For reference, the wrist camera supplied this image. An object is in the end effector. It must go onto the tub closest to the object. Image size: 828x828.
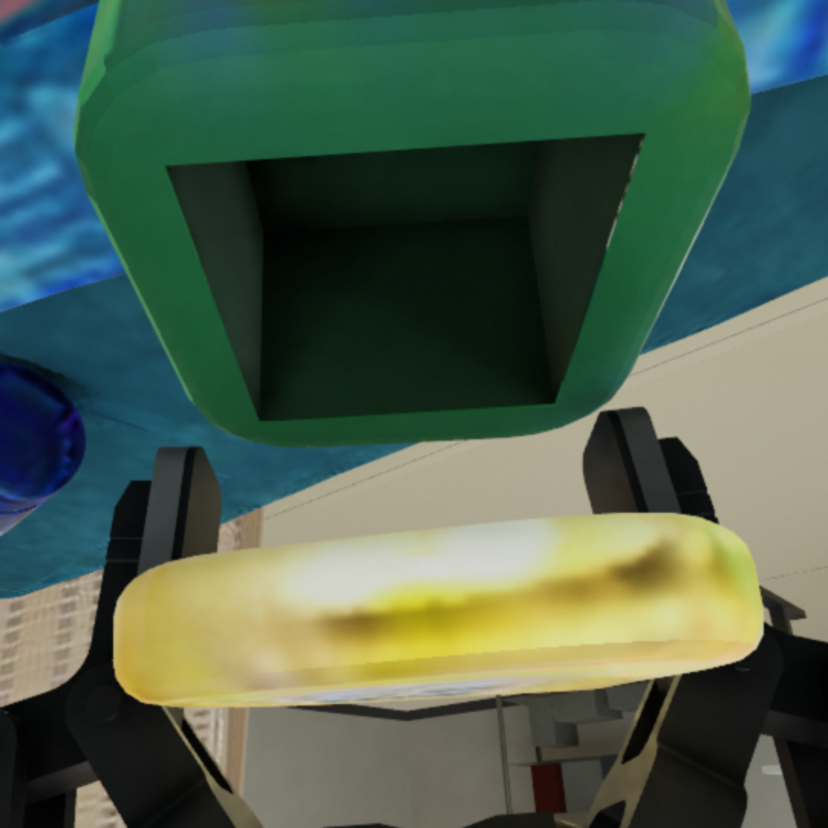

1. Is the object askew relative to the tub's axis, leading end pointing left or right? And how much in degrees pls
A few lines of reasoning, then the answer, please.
Leading end at [417, 586]
10 mm back along its center line: [422, 654]
If it were straight, that would be at [421, 653]
The difference has a component of 0.4 px right
At about 6.91 px/mm, that's 0.4 / 6.91 = 0.1 mm
Its tail end leans asin(0.1 / 10) = 1° that way, so its leading end points left
=> Left, 1°
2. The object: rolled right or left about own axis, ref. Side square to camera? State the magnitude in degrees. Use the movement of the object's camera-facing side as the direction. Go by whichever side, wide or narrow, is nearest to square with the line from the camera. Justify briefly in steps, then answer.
Across its leading end, its midline runs from [186, 598] to [650, 573]
Square to the camera, that would run from [189, 600] to [653, 571]
So it's rolled about 2° right
=> Right, 2°
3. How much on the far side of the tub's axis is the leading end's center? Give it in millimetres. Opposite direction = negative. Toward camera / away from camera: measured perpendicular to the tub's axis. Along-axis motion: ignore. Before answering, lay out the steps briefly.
Leading end at [417, 586], tub at [408, 322]
Gap along the axis ≈ 27.9 mm
Pushed straight on, it lands at [407, 420]
Its miss has a component of 96.2 px to the far side
Scale that way ≈ 3.51 px/mm
Offset = 96.2 / 3.51 = 27.4 mm
=> 27.4
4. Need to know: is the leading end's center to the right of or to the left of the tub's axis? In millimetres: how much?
Left, 1.0 mm
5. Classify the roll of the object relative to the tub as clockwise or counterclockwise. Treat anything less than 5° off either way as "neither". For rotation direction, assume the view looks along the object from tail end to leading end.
neither
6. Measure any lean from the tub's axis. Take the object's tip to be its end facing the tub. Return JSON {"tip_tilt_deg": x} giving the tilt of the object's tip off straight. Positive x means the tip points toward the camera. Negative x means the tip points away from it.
{"tip_tilt_deg": 7}
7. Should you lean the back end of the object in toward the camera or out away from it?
toward
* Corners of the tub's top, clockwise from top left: [46, 99], [783, 52], [595, 438], [221, 457]
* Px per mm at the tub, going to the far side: 4.4
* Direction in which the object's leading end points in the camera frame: [-0.05, -0.96, 0.28]
